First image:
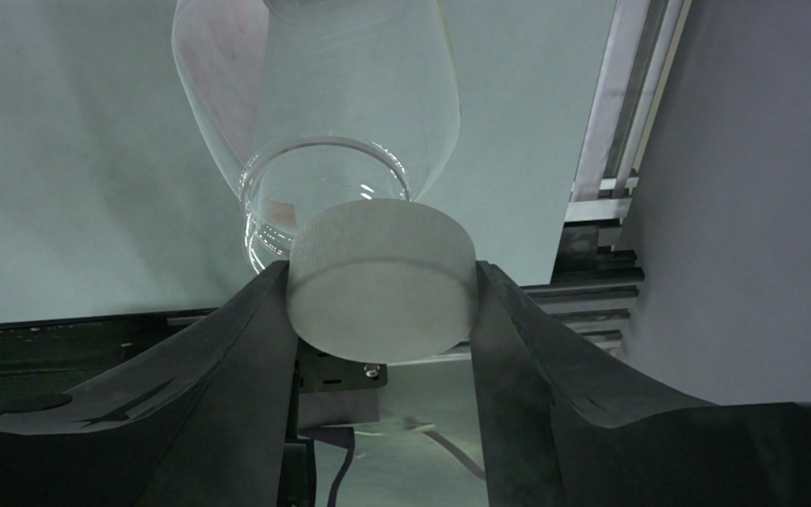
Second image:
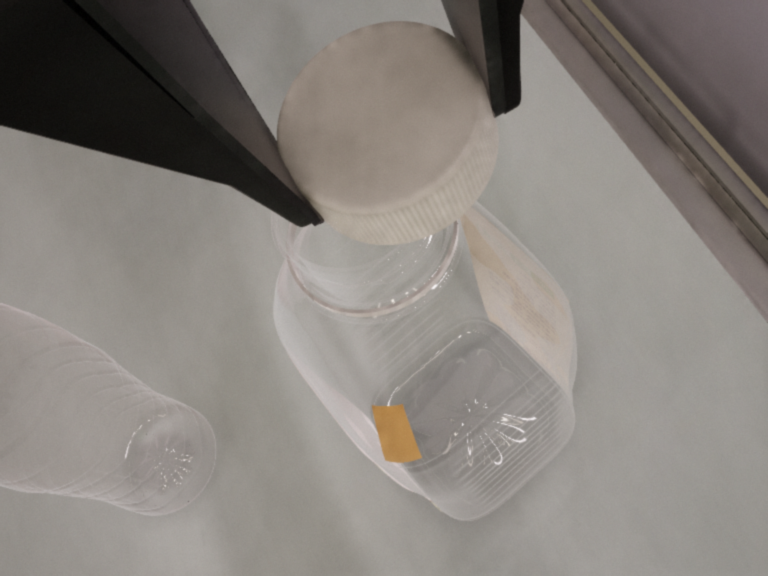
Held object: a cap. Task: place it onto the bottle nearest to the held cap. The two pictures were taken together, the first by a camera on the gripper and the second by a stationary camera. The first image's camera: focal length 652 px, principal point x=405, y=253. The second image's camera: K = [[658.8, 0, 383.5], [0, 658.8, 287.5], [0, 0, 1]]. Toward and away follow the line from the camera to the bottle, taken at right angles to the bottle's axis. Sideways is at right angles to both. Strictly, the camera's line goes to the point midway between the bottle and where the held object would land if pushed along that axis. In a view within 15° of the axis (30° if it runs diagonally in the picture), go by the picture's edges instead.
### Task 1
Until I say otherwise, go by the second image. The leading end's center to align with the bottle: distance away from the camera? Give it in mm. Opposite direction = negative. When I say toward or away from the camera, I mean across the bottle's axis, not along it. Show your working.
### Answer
The second image: leading end at x=397, y=151, bottle at x=350, y=196
The first image: leading end at x=383, y=260, bottle at x=326, y=253
Let g be the gap along the axis, d the offset away from the second image's camera, and s the offset to the right in the second image
s ≈ 13.3 mm
In the second image it looks 3.6 mm out along the axis: 0.59 g + 0.8 d - 0.06 s = 3.6
In the first image it looks 1.6 mm out along the axis: 0.73 g - 0.68 d - 0.04 s = 1.6
Solving: g = 4.8 mm, d = 2.0 mm
Final answer: -2.0
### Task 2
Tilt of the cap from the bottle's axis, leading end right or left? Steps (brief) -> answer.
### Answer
Leading end at x=397, y=151
10 mm back along its center line: x=384, y=126
If it were straight, that would be at x=386, y=122
The difference has a component of 3.9 px left
At about 5.04 px/mm, that's 3.9 / 5.04 = 0.8 mm
Its back end leans asin(0.8 / 10) = 5° that way, so its leading end points right
Final answer: Right
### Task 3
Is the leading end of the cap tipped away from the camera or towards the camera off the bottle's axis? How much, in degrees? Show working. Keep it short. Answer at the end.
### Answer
If it were straight, the cap would be seen about 38° from end-on
It's seen about 34° from end-on
Its back end leans 38 - 34 = 4° towards the camera, so its leading end points away from the camera
Final answer: Away, 4°
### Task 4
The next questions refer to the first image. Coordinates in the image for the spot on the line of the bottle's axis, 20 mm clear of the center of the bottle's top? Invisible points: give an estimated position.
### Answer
x=326, y=320
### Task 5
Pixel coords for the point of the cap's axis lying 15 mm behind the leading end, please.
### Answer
x=382, y=315
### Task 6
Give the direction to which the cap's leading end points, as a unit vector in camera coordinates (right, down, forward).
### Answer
[0.00, -0.78, 0.62]
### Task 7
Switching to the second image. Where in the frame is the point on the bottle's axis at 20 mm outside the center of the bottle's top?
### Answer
x=320, y=142
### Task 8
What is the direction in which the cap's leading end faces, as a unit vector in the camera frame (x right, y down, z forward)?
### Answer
[0.29, 0.30, 0.91]
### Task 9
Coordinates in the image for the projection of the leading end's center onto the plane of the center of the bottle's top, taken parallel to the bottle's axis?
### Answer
x=402, y=164
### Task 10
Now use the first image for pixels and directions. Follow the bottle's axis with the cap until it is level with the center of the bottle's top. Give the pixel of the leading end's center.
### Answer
x=382, y=246
